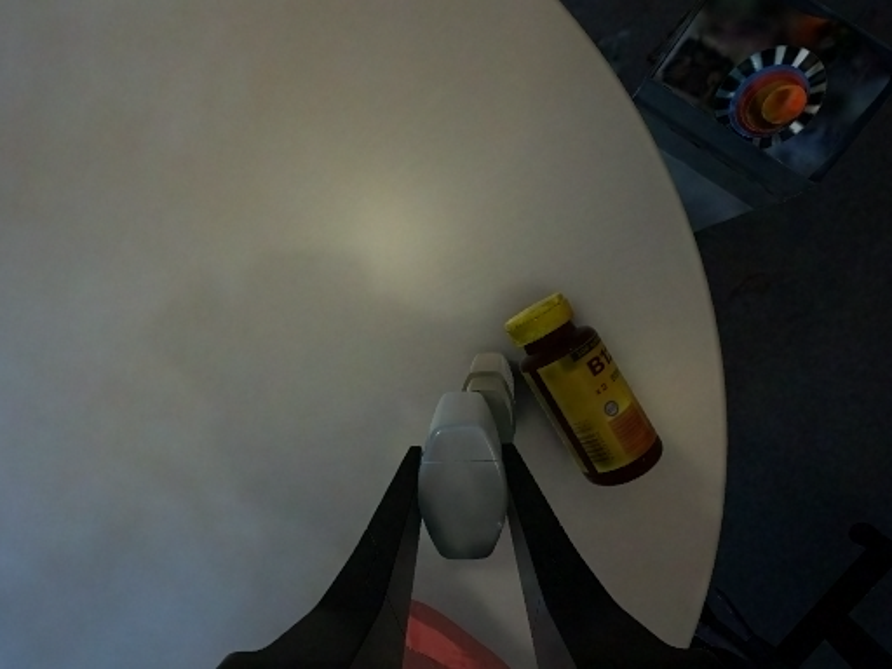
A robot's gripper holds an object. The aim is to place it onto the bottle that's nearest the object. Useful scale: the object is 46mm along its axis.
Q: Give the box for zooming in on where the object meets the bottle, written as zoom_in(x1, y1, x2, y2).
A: zoom_in(390, 380, 570, 560)
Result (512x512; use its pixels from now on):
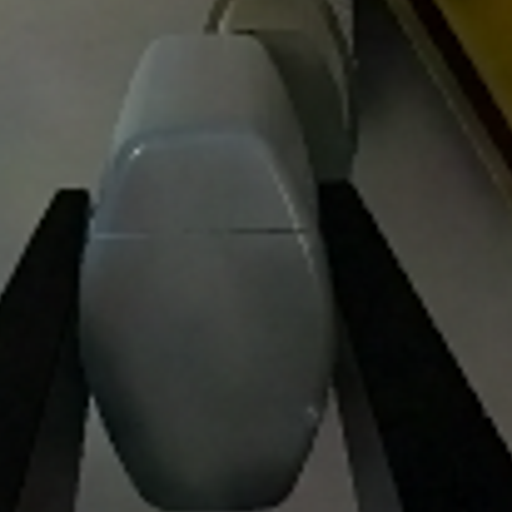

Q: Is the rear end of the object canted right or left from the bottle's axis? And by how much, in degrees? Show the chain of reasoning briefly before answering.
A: Leading end at (210, 182)
30 mm back along its center line: (208, 268)
If it were straight, that would be at (189, 269)
The difference has a component of 18.8 px right
At about 8.04 px/mm, that's 18.8 / 8.04 = 2.3 mm
Its rear end leans asin(2.3 / 30) = 4° that way, so its leading end points left
So: 4° right

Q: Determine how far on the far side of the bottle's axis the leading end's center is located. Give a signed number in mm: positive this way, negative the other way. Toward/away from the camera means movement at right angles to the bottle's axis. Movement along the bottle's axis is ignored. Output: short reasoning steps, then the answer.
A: Leading end at (210, 182), bottle at (269, 158)
Gap along the axis ≈ 4.6 mm
Pushed straight on, it lands at (213, 171)
Its miss has a component of 24.5 px away from the camera
Scale that way ≈ 6.29 px/mm
Offset = 24.5 / 6.29 = 3.9 mm
So: 3.9

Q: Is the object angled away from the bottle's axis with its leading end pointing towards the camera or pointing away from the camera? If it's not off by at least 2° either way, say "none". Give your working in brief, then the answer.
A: If it were straight, the object would be seen about 21° from end-on
It's seen about 20° from end-on
Its rear end leans 21 - 20 = 1° towards the camera, so its leading end points away from the camera
So: none

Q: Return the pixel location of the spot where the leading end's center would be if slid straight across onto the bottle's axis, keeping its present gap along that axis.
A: (268, 169)

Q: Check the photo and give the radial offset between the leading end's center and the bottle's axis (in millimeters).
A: 9.0
